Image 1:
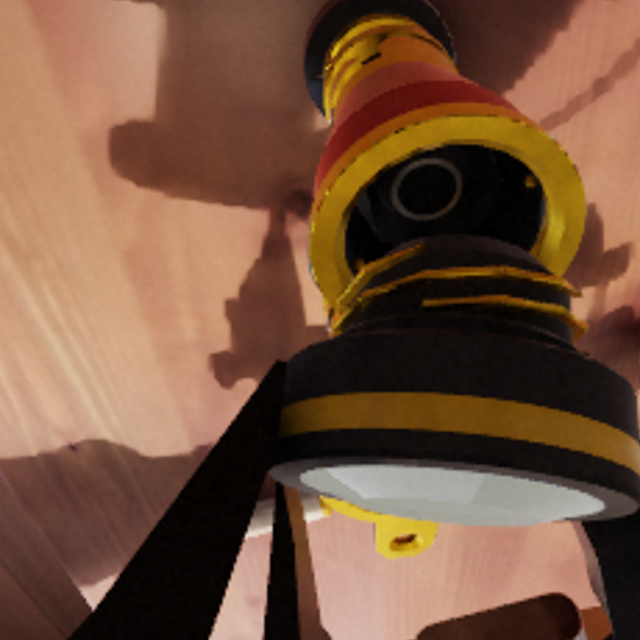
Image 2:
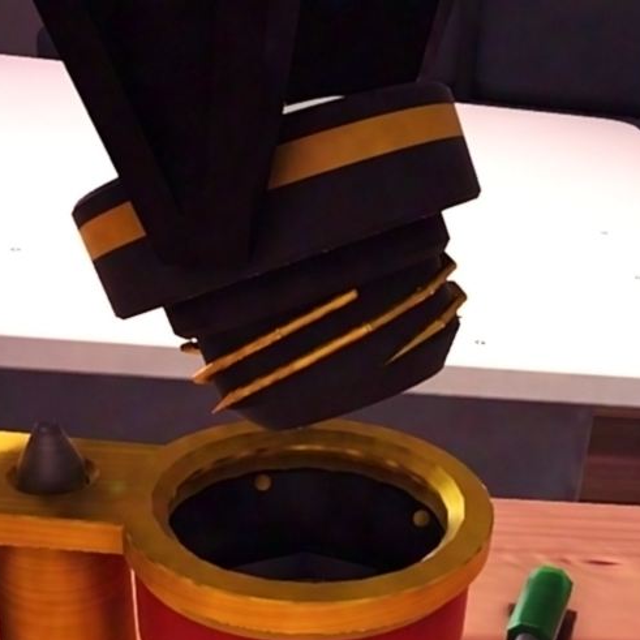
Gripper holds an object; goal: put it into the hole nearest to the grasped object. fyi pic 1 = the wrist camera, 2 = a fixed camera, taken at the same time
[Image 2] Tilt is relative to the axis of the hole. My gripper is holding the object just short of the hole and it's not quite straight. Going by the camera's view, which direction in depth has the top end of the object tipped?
Away from the camera

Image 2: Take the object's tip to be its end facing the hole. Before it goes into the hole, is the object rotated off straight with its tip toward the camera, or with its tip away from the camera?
It's rotated with its tip toward the camera.

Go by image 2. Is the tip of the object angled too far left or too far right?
Too far right

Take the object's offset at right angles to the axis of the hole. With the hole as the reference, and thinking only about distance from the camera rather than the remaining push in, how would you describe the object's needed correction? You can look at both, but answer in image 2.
Closer to the camera

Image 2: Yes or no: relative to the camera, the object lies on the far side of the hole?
Yes

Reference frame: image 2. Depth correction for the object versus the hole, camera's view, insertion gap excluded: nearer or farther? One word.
nearer

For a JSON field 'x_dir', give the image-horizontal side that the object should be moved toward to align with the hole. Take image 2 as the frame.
left
